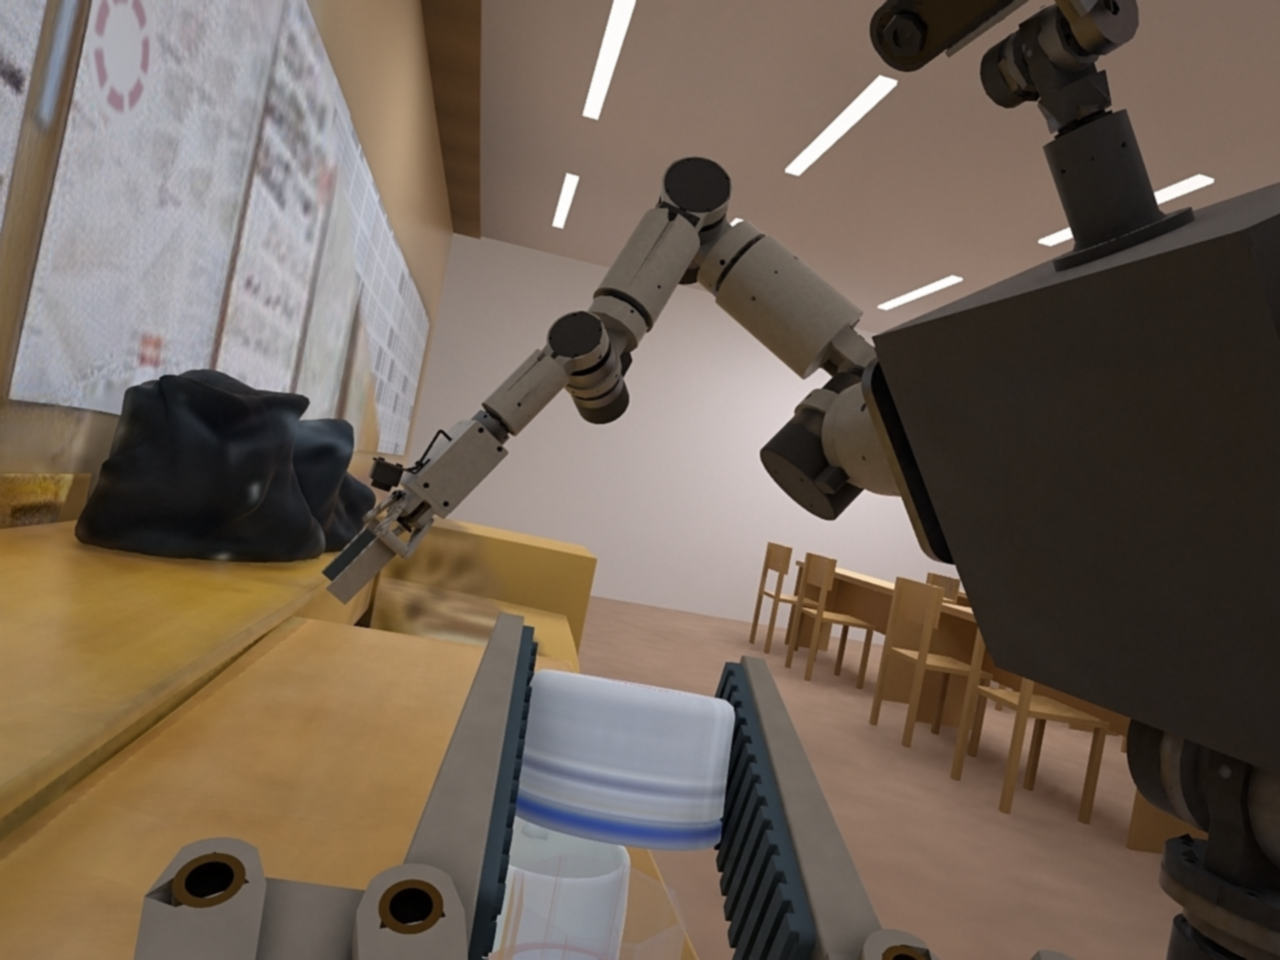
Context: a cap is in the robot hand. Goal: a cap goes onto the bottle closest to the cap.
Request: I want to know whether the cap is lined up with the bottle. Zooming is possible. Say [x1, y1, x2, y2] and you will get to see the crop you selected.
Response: [430, 560, 830, 960]
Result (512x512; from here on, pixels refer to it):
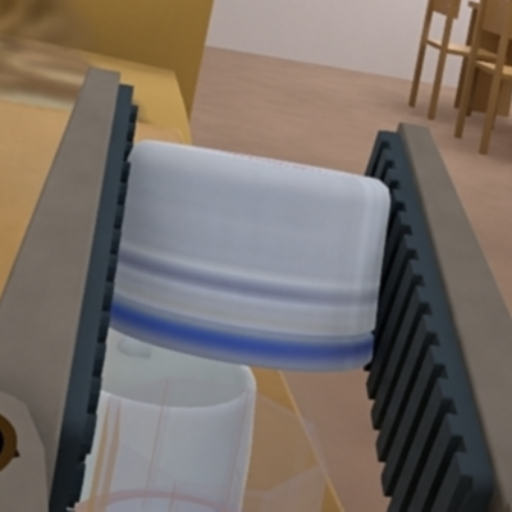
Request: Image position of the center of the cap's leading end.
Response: (232, 334)
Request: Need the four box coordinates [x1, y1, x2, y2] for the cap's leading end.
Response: [94, 302, 371, 373]
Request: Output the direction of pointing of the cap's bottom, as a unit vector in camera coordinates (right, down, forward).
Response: [-0.16, 0.96, -0.22]
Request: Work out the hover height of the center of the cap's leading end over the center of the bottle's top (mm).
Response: 12.0 mm
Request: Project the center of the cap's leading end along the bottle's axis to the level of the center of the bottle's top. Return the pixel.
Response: (213, 432)
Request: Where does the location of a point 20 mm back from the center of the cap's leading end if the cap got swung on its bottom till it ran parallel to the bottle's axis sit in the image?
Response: (264, 171)
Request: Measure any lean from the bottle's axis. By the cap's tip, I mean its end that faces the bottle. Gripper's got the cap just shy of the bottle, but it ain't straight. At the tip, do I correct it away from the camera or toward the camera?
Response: Away
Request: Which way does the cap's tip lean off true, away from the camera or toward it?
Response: Toward
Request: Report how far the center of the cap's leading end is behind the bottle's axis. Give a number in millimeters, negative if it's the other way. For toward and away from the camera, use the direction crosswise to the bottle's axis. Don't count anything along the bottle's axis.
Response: -0.2
